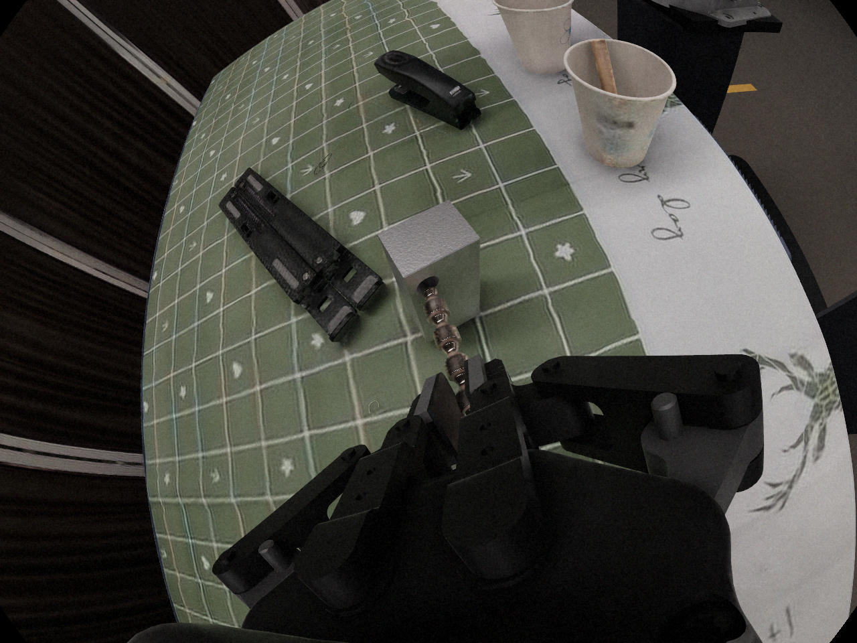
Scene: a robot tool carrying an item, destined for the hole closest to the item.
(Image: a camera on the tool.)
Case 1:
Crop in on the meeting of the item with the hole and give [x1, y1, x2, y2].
[410, 250, 510, 350]
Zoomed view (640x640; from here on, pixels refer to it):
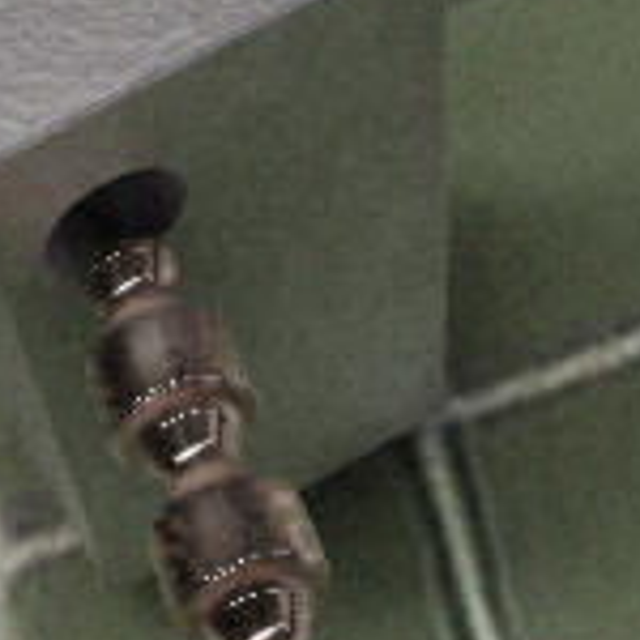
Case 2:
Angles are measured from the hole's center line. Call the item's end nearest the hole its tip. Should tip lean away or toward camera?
toward
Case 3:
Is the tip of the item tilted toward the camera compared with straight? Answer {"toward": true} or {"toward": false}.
{"toward": false}
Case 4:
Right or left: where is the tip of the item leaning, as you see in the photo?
right
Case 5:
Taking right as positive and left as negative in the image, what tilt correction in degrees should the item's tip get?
-9°
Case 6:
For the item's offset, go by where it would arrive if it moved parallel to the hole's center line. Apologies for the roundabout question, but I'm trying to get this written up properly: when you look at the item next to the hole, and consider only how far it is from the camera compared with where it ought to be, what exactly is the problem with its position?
It's too far from the camera
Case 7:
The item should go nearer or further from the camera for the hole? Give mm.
Nearer, 5 mm.
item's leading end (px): (125, 269)
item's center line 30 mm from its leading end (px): (247, 586)
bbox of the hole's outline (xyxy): [43, 168, 187, 277]
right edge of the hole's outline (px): (184, 180)
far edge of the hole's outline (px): (136, 256)
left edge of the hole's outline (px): (47, 267)
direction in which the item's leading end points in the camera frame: [-0.29, -0.79, 0.54]
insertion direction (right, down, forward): [-0.47, -0.78, 0.41]
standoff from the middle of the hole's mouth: 1 mm
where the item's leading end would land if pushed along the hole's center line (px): (117, 256)
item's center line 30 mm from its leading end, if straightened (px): (320, 580)
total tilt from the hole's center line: 13 deg
